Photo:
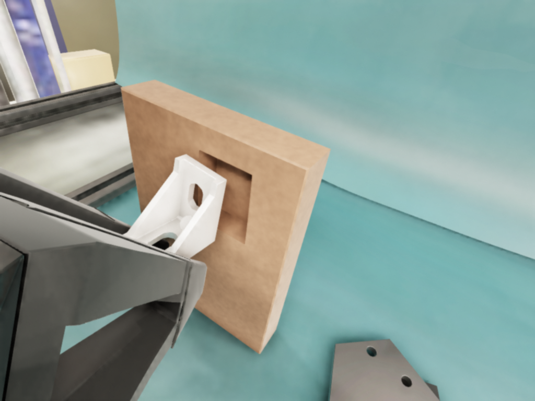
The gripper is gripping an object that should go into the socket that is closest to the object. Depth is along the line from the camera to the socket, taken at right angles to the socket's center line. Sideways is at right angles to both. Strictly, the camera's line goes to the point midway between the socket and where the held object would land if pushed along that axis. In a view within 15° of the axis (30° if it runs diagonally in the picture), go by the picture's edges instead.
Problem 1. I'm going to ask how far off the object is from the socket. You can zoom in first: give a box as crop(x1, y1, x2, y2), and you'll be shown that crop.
crop(100, 80, 310, 290)
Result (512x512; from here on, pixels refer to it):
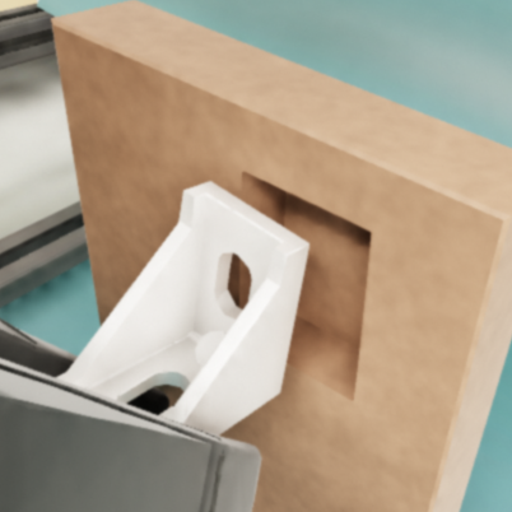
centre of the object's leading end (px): [244, 290]
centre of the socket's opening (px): [298, 291]
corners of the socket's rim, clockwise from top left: [238, 168], [375, 233], [353, 401], [239, 335]
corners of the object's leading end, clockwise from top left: [205, 178], [314, 244], [280, 393], [188, 327]
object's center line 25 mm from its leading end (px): [100, 366]
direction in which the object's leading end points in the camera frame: [0.53, -0.37, 0.76]
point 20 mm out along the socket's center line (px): [197, 365]
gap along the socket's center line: 3 mm
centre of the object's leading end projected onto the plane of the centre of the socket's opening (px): [258, 280]
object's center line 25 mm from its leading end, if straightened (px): [104, 384]
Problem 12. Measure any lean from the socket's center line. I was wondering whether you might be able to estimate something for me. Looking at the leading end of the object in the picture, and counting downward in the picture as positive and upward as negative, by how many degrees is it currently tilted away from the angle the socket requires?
+5°
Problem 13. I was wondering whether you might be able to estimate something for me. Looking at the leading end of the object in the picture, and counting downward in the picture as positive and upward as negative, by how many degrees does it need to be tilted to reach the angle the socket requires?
-5°
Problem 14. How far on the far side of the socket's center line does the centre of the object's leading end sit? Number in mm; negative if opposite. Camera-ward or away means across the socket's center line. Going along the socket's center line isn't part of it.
6
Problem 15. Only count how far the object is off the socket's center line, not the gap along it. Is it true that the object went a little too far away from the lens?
Yes
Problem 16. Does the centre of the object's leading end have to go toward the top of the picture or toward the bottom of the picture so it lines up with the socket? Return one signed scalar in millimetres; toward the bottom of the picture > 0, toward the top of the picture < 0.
5
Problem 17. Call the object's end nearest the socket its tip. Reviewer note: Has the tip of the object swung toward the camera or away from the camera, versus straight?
The tip has swung 4° away from the camera.
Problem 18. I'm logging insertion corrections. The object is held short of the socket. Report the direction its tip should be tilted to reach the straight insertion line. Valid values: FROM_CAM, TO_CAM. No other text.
TO_CAM
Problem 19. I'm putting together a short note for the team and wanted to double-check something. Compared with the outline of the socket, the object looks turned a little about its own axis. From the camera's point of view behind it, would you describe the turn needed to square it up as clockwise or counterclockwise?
Counterclockwise
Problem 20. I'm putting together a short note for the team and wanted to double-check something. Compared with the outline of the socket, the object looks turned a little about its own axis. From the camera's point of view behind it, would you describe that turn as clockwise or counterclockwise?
Clockwise
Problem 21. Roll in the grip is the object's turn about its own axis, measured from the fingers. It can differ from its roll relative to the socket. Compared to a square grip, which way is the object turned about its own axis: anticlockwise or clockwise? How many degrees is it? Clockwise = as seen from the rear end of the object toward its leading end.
clockwise, 13°
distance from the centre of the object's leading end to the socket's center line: 8 mm
